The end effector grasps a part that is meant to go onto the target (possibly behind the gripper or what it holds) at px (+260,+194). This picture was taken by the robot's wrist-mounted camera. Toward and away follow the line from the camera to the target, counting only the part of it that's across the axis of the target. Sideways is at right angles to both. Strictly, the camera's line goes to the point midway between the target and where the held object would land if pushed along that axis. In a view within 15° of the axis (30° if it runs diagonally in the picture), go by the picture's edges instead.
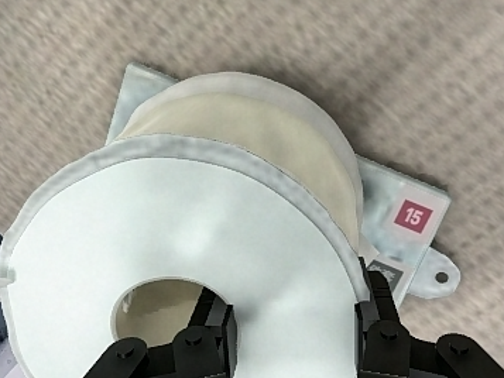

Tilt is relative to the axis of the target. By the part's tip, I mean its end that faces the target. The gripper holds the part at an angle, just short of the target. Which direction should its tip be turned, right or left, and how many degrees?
Right, 4.1 degrees
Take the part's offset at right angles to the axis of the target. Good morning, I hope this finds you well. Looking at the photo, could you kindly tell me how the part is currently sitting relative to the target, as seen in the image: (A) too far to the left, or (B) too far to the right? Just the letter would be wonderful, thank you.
A
